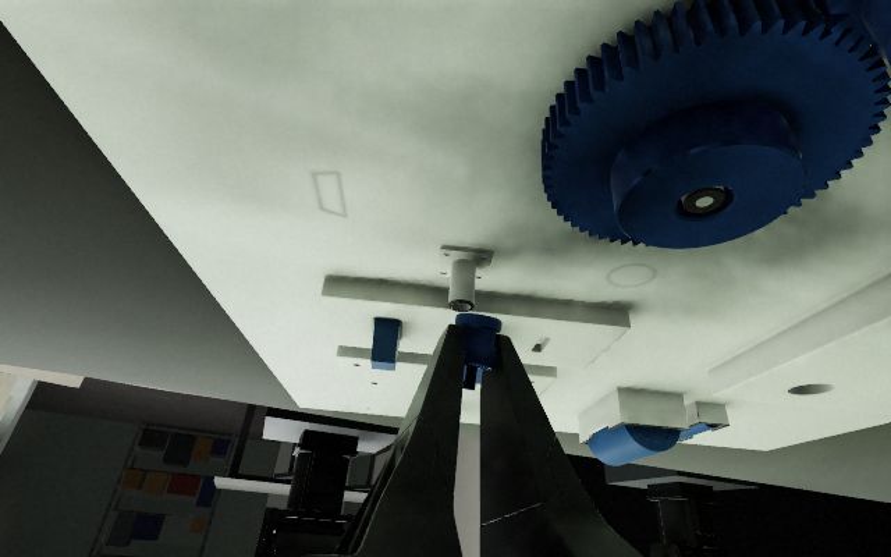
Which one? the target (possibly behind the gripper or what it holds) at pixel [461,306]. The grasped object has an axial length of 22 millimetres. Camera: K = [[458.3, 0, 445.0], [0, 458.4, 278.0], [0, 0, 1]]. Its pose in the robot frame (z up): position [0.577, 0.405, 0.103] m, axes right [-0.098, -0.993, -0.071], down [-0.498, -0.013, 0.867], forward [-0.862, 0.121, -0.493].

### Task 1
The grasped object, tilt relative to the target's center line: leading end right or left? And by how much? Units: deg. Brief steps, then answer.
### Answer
Leading end at (479, 318)
20 mm back along its center line: (469, 381)
If it were straight, that would be at (476, 379)
The difference has a component of 6.9 px left
At about 3.34 px/mm, that's 6.9 / 3.34 = 2.1 mm
Its rear end leans asin(2.1 / 20) = 6° that way, so its leading end points right
Final answer: 6 degrees right
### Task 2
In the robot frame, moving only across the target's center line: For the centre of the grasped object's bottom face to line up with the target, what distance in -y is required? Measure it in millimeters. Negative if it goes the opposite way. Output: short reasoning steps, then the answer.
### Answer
Move right ≈ -5.9 mm, along [-0.07, -1.00, 0.00]
Move away from the camera ≈ 0.0 mm, along [-1.00, 0.07, 0.00]
y: -5.9 × -1.0 + 0.0 × 0.07 = 5.9 mm
Final answer: -5.9
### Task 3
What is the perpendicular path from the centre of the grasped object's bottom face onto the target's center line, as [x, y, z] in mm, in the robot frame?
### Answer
[0.4, 5.9, 0.0]
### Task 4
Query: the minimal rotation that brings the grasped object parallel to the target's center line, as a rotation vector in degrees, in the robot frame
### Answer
[7, 15, 0]
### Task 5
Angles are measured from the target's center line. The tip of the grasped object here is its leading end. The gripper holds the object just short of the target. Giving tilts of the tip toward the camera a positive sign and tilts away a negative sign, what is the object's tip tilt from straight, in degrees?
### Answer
+15°
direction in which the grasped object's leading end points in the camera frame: [0.16, -0.96, 0.24]
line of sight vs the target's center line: 64 degrees
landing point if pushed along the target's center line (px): (479, 307)
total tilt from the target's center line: 16 degrees
